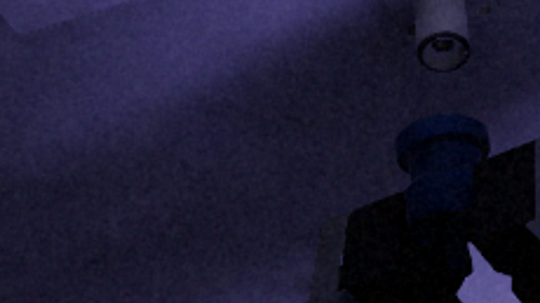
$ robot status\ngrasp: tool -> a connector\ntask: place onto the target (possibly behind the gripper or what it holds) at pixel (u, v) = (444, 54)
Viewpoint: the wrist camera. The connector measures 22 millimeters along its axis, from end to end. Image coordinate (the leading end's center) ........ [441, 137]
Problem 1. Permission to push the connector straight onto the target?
No. Swing the connector's rear end 3 degrees left and 13 degrees closer to the camera, pivoting on its leading end. Move the connector 1.6 mm right. Then push it straight on.
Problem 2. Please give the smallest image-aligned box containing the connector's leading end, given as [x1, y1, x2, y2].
[394, 111, 487, 161]
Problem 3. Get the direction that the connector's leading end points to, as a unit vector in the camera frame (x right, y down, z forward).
[-0.11, -0.86, 0.50]
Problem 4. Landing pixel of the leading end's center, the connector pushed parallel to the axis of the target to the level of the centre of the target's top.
[433, 55]
